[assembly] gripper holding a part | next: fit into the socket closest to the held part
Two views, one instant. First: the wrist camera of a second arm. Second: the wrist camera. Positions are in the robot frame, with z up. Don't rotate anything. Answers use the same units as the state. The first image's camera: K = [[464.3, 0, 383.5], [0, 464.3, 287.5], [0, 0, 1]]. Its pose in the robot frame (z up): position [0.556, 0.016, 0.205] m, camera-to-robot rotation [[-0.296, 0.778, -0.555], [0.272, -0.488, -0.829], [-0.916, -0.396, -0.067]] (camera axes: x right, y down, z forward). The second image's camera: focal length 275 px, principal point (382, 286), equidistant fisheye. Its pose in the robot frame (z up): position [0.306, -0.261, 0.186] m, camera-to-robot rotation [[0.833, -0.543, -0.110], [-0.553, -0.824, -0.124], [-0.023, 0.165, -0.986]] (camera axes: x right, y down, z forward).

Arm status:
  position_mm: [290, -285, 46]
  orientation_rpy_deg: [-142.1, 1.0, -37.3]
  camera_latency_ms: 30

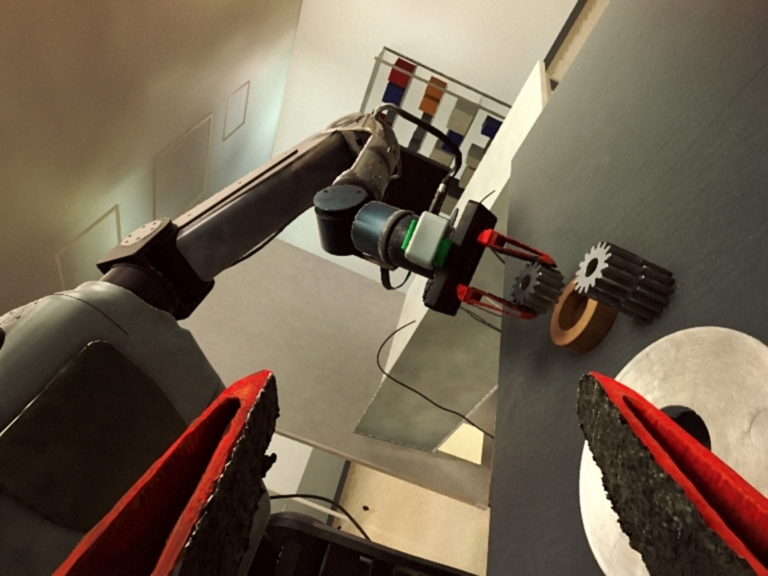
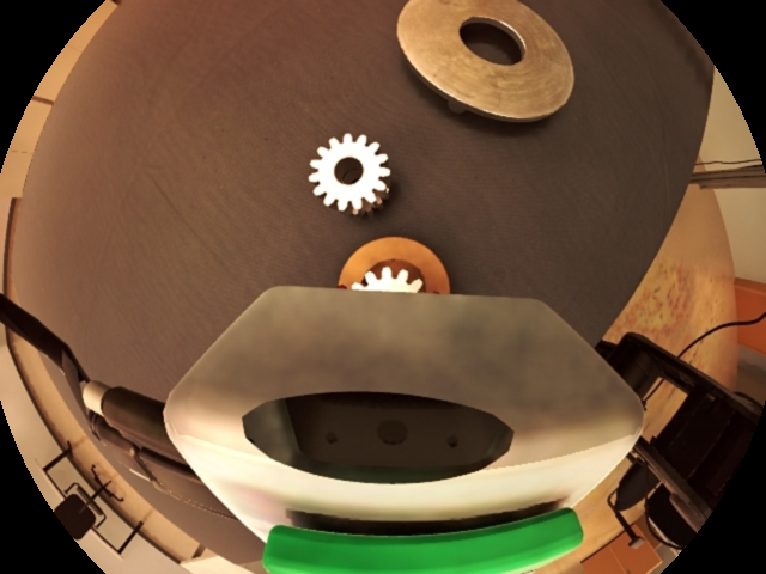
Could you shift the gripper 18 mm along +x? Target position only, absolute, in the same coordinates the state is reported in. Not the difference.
[308, -285, 46]
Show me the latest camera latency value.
30 ms
